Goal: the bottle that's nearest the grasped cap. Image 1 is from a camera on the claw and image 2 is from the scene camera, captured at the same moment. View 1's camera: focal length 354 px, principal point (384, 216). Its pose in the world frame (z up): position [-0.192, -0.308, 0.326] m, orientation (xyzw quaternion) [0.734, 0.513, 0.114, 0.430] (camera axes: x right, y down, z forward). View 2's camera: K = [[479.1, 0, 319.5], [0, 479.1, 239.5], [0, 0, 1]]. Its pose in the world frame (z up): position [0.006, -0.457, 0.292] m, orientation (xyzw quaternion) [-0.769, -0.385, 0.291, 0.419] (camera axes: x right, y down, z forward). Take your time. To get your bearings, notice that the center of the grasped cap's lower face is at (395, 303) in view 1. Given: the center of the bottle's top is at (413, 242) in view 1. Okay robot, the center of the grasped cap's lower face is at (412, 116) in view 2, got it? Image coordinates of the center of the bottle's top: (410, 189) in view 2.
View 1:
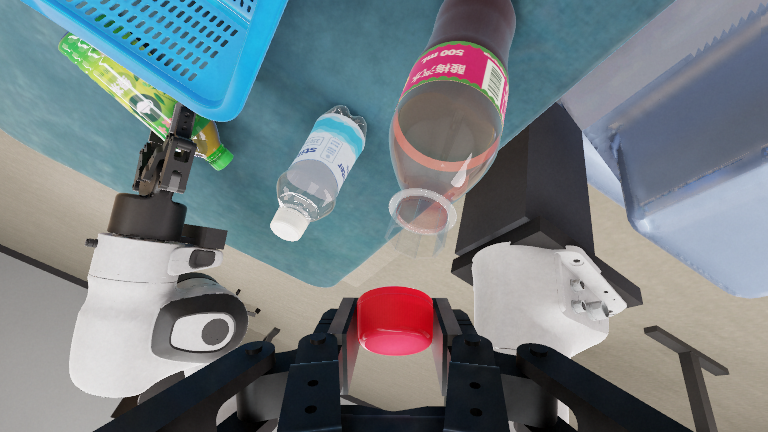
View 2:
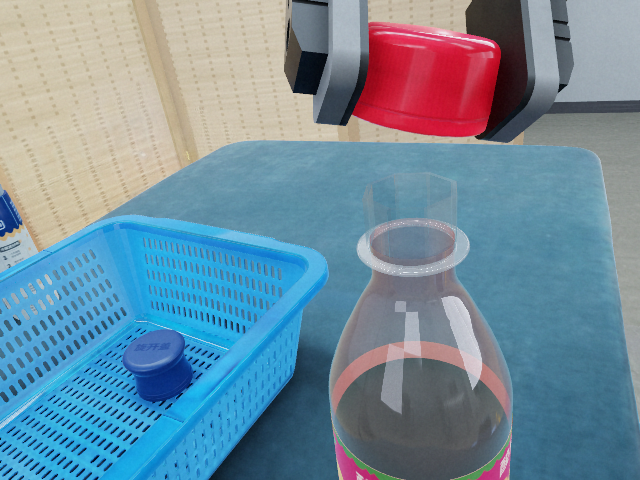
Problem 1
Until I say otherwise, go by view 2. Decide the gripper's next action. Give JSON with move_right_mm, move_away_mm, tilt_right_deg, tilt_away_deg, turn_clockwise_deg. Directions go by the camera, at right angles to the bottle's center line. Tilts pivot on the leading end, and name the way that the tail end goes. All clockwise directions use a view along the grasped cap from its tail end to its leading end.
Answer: {"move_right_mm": -1.2, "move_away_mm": 13.1, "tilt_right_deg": -14, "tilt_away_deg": -4, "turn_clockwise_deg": 0}
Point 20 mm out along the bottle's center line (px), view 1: (402, 282)
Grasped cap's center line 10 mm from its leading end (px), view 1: (395, 326)
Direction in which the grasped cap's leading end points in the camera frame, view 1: [0.02, -0.78, 0.63]
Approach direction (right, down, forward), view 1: [0.27, -0.75, 0.61]
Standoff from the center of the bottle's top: 23.5 mm
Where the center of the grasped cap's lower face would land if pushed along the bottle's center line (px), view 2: (415, 211)
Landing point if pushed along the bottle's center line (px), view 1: (407, 257)
